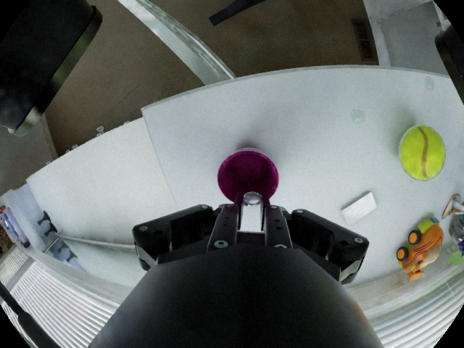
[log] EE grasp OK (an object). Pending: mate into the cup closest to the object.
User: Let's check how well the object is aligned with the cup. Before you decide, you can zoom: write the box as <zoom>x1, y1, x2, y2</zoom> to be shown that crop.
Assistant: <zoom>200, 110, 340, 250</zoom>
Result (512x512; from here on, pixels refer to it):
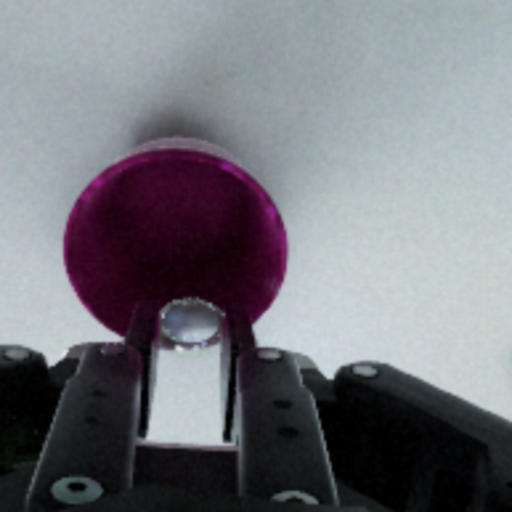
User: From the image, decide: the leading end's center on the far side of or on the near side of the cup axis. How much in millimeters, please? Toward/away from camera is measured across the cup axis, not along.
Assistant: 16.2 mm to the far side
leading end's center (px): (190, 322)
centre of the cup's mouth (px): (174, 259)
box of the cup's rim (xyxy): [70, 158, 281, 346]
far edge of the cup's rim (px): (168, 346)
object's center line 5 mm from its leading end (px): (190, 335)
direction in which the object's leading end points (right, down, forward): [0.11, -0.56, 0.82]
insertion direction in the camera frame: [0.13, -0.43, 0.89]
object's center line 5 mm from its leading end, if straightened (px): (190, 333)
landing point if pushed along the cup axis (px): (191, 314)
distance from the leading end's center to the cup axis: 17.1 mm
